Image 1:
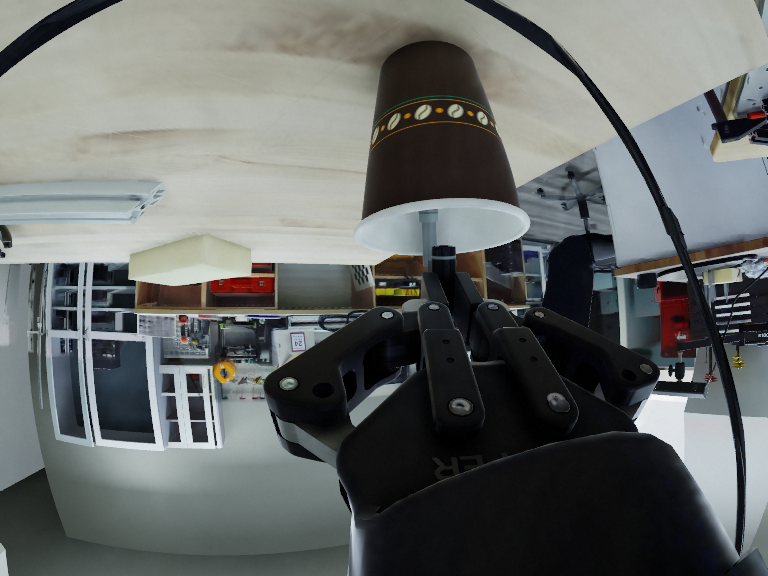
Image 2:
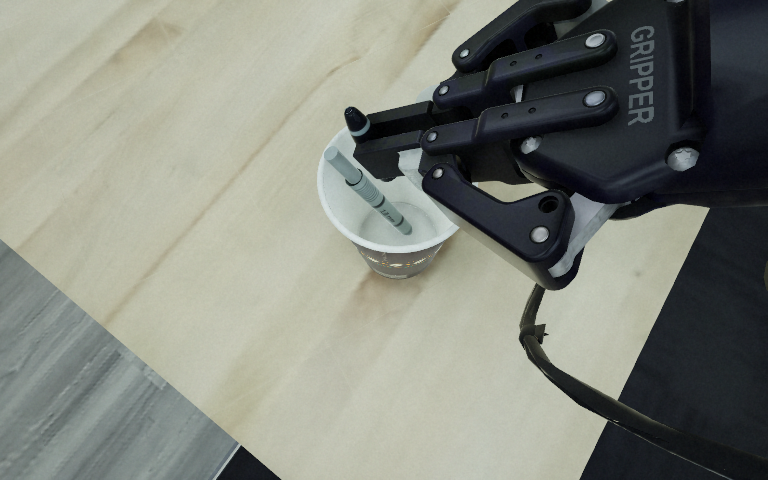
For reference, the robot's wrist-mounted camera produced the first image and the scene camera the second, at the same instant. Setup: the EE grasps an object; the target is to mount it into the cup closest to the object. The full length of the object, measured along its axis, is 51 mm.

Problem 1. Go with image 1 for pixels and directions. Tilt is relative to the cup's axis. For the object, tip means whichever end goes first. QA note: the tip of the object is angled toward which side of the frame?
Right
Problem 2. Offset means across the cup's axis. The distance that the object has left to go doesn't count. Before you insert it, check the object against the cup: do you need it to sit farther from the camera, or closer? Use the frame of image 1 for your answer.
Closer
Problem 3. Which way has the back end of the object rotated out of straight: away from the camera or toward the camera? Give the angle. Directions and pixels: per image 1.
Away from the camera, 18°
